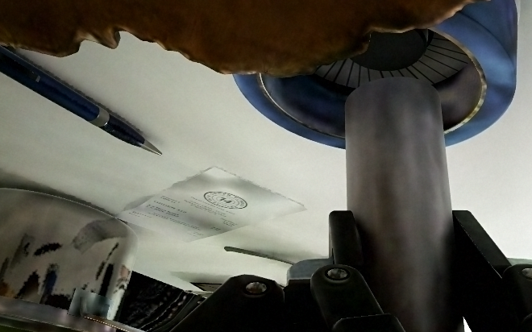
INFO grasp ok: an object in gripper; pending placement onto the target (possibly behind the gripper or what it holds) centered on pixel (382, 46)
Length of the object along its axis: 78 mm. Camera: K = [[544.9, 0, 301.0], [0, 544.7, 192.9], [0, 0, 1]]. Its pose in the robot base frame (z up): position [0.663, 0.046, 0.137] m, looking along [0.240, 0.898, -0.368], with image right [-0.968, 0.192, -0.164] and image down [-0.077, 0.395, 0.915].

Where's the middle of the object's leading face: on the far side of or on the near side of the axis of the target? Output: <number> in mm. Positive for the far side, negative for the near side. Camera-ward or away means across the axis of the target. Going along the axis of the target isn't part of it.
4
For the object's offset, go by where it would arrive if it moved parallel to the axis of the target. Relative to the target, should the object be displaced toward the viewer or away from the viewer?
Toward the viewer
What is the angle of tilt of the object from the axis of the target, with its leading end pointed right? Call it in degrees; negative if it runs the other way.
-9
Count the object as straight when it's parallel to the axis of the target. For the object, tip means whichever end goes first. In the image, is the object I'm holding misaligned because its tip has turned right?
No
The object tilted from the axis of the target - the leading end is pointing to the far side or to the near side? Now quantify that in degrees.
far side, 1°
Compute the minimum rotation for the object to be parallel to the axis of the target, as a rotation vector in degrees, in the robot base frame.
[0, 9, 0]
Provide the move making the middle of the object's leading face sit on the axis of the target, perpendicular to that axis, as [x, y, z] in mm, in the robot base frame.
[5.0, -4.8, 0.0]
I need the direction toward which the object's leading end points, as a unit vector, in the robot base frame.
[0.15, 0.01, -0.99]
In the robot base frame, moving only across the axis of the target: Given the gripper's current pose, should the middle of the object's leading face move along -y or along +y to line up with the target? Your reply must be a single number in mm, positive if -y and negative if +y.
5
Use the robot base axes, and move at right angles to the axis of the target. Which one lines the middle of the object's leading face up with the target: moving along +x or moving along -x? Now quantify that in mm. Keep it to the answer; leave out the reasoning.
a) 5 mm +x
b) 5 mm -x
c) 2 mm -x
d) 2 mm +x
a
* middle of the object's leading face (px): (391, 104)
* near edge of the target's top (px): (385, 17)
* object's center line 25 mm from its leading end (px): (396, 172)
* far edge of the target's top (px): (379, 72)
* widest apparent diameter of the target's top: 87 px
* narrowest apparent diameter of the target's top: 54 px
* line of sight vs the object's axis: 57°
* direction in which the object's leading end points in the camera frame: [0.01, -0.91, 0.41]
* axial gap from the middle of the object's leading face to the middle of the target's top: 20 mm
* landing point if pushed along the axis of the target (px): (397, 55)
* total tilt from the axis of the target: 9°
